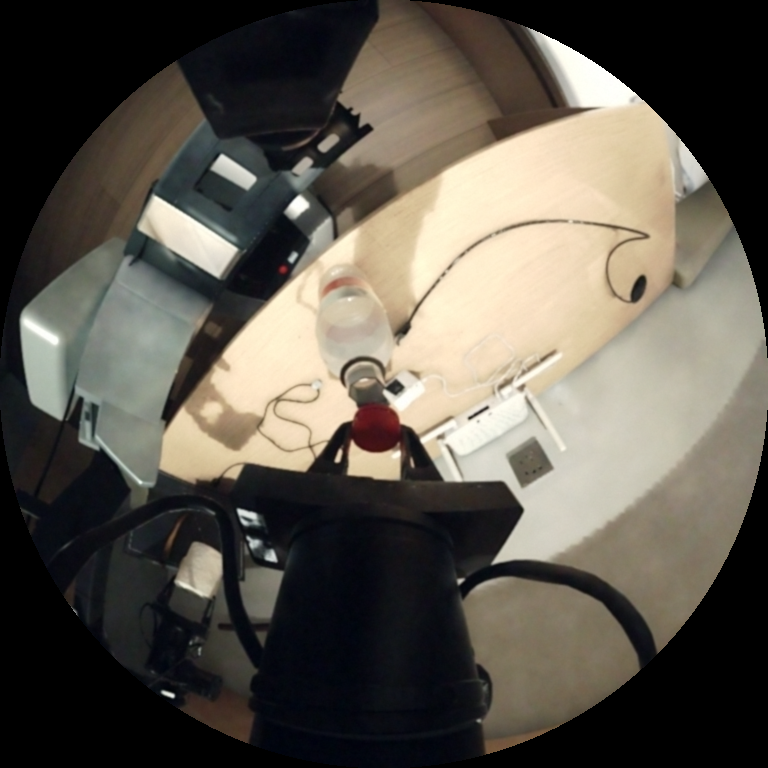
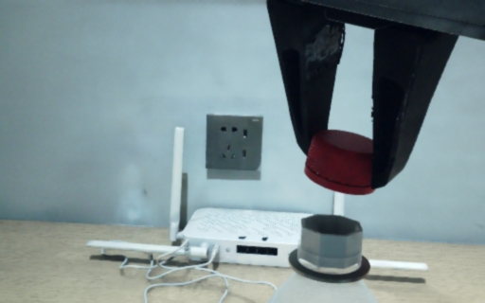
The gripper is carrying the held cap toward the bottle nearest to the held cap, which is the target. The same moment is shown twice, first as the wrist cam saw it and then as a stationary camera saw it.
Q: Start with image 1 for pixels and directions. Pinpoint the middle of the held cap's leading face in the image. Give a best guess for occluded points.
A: (376,420)
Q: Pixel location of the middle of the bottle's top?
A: (366,391)
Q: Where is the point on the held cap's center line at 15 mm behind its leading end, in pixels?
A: (375,438)
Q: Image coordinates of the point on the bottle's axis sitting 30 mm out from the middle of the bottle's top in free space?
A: (374,426)
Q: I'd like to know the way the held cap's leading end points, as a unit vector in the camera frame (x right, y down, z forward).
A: [0.01, -0.65, 0.76]
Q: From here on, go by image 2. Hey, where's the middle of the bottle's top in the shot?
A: (331,224)
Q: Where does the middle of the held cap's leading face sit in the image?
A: (339,177)
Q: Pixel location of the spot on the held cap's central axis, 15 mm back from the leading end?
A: (348,145)
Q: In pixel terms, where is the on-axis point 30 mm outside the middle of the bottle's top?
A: (336,151)
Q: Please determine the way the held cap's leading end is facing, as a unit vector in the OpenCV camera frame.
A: [-0.17, 0.92, 0.35]
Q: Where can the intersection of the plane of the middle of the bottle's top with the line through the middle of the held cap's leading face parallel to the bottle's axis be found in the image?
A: (337,215)
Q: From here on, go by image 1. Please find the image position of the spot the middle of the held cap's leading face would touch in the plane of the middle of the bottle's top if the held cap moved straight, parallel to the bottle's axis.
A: (372,402)
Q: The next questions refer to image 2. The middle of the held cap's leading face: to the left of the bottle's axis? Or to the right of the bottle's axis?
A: right
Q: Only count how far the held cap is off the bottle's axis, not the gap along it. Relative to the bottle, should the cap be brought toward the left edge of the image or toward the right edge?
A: It should be brought toward the left edge.
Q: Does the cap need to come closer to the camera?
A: Yes.
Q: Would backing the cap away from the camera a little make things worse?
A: Yes
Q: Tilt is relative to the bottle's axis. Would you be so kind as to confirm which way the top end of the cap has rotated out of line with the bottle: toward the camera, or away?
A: Toward
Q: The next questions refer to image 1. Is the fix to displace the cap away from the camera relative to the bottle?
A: No
